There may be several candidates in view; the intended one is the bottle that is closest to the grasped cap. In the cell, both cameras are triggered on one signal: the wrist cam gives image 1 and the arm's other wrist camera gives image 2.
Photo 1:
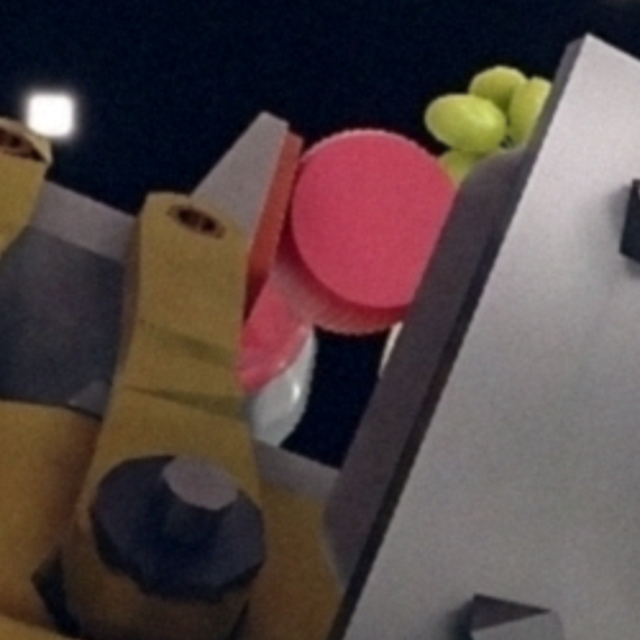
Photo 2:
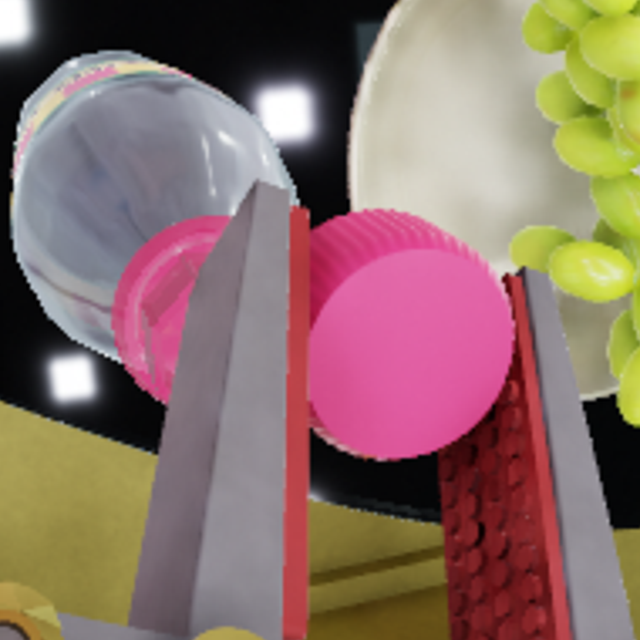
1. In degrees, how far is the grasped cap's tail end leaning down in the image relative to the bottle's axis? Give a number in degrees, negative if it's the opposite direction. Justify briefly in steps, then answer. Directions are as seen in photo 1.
Leading end at [353, 242]
10 mm back along its center line: [369, 227]
If it were straight, that would be at [369, 227]
The difference has a component of 0.4 px down in the image
At about 6.19 px/mm, that's 0.4 / 6.19 = 0.1 mm
Its tail end leans asin(0.1 / 10) = 1° that way, so its leading end points up in the image
So: 1
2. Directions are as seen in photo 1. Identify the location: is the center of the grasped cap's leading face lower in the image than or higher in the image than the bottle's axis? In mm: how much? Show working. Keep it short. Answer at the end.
Leading end at [353, 242], bottle at [240, 286]
Gap along the axis ≈ 9.0 mm
Pushed straight on, it lands at [340, 254]
Its miss has a component of 39.9 px up in the image
Scale that way ≈ 5.8 px/mm
Offset = 39.9 / 5.8 = 6.9 mm
So: higher, 6.9 mm
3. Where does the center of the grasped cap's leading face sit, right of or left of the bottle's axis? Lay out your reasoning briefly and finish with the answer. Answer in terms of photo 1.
Leading end at [353, 242], bottle at [240, 286]
Gap along the axis ≈ 9.0 mm
Pushed straight on, it lands at [340, 254]
Its miss has a component of 97.5 px right
Scale that way ≈ 5.89 px/mm
Offset = 97.5 / 5.89 = 16.6 mm
So: right
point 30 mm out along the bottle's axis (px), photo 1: [274, 243]
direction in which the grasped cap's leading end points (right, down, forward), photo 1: [-0.36, 0.30, 0.88]
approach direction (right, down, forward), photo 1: [-0.36, 0.31, 0.88]
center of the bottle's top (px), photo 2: [236, 351]
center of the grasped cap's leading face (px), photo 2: [370, 317]
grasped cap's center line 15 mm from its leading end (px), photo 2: [409, 354]
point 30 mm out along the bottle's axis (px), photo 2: [289, 435]
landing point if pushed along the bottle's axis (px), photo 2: [350, 299]
